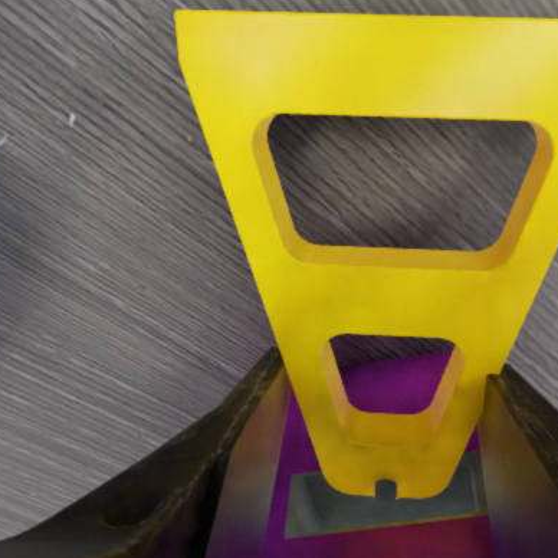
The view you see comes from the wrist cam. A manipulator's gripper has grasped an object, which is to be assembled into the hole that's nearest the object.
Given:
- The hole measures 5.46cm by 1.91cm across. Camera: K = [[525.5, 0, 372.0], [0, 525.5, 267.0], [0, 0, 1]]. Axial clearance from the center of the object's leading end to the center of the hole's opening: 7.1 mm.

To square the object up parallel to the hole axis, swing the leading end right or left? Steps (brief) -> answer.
Leading end at [386, 479]
50 mm back along its center line: [392, 330]
If it were straight, that would be at [352, 360]
The difference has a component of 49.0 px right
At about 3.93 px/mm, that's 49.0 / 3.93 = 12.5 mm
Its tail end leans asin(12.5 / 50) = 14° that way, so its leading end points left
Final answer: Right

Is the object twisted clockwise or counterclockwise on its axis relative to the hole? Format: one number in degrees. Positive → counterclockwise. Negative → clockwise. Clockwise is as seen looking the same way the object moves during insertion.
-3

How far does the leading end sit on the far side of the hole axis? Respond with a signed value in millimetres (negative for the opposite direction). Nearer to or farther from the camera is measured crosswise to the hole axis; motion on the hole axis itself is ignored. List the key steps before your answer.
Leading end at [386, 479], hole at [385, 492]
Gap along the axis ≈ 7.1 mm
Pushed straight in, it lands at [389, 493]
Its miss has a component of 1.7 px towards the camera
Scale that way ≈ 2.97 px/mm
Offset = 1.7 / 2.97 = 0.6 mm
Final answer: -0.6

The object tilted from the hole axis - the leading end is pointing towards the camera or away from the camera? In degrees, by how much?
11° towards
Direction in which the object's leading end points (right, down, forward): [-0.03, 0.93, 0.36]
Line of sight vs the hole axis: 33°
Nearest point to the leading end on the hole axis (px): [381, 479]
